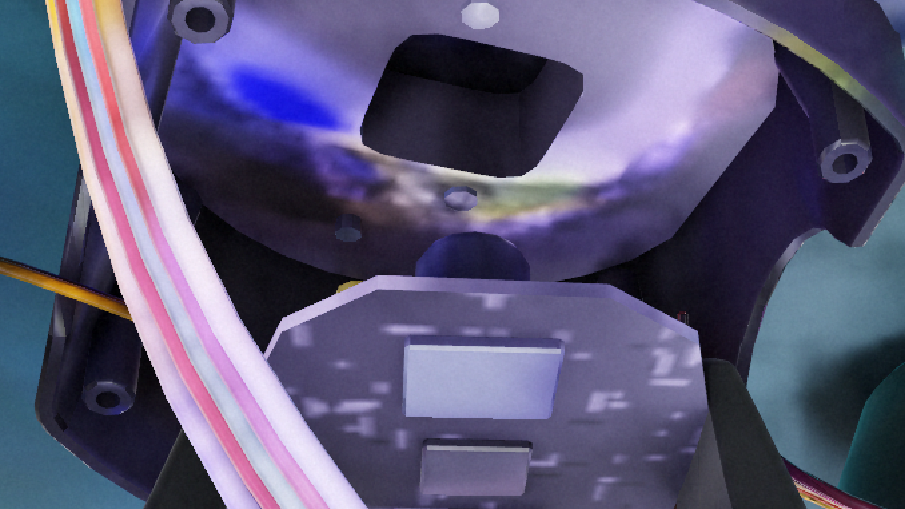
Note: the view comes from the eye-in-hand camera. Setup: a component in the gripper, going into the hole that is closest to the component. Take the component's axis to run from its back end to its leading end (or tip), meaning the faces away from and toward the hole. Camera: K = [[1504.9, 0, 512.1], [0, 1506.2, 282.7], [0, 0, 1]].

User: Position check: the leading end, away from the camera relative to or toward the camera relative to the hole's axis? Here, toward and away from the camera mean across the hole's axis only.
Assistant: Away

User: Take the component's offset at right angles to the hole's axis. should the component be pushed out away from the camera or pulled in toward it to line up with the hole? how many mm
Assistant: pulled in toward the camera, 4.9 mm

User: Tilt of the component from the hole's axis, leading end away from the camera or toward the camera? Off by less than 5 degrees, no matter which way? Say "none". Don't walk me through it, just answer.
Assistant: none

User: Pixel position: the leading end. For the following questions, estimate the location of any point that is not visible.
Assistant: (472, 259)

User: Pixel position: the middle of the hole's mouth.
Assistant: (469, 110)

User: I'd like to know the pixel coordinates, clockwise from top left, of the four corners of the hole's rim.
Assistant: (403, 24), (597, 69), (527, 184), (349, 148)

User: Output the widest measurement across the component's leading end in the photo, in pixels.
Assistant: 113

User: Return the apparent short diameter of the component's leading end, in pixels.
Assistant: 63

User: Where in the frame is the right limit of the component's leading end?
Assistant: (530, 258)

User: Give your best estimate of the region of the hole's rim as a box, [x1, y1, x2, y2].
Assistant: [349, 24, 597, 184]

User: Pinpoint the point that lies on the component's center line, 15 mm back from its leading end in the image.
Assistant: (472, 384)

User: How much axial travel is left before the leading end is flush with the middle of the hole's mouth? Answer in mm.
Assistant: 16.0 mm

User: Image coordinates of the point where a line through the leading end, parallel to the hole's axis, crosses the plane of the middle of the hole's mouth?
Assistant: (471, 138)

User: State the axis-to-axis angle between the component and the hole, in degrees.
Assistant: 0.3
